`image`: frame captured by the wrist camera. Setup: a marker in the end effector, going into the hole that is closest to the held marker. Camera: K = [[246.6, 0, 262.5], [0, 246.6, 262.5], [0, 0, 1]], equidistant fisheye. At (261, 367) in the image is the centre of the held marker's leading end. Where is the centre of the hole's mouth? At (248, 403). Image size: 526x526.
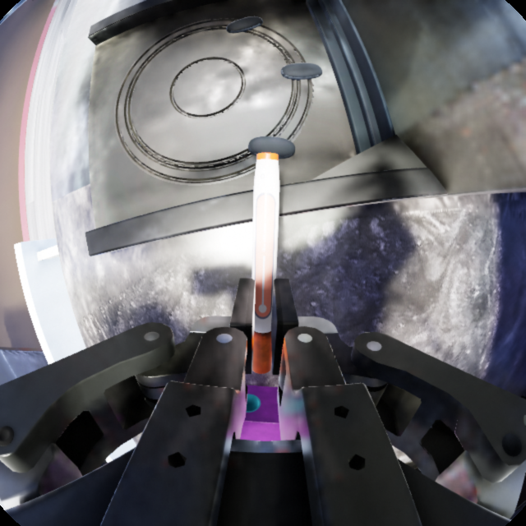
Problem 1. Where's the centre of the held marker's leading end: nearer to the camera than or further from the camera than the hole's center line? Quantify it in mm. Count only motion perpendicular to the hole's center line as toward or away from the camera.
further, 4 mm
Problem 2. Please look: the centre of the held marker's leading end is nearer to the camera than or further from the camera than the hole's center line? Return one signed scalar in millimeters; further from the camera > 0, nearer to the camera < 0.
4
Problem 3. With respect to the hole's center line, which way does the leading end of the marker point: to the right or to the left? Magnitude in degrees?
left, 1°
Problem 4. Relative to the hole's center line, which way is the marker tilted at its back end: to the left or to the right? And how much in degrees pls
right, 1°
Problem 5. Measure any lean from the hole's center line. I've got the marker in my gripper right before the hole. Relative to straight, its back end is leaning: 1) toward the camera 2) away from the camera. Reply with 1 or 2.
2
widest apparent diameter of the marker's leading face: 20 px
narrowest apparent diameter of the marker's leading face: 13 px
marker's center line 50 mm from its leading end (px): (264, 272)
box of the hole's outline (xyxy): [237, 395, 259, 411]
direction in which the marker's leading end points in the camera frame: [-0.03, 0.96, 0.28]
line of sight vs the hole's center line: 37°
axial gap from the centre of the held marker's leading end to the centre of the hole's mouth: 25 mm
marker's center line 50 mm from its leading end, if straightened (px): (261, 275)
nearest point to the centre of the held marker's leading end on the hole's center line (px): (247, 373)
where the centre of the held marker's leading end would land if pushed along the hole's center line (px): (261, 397)
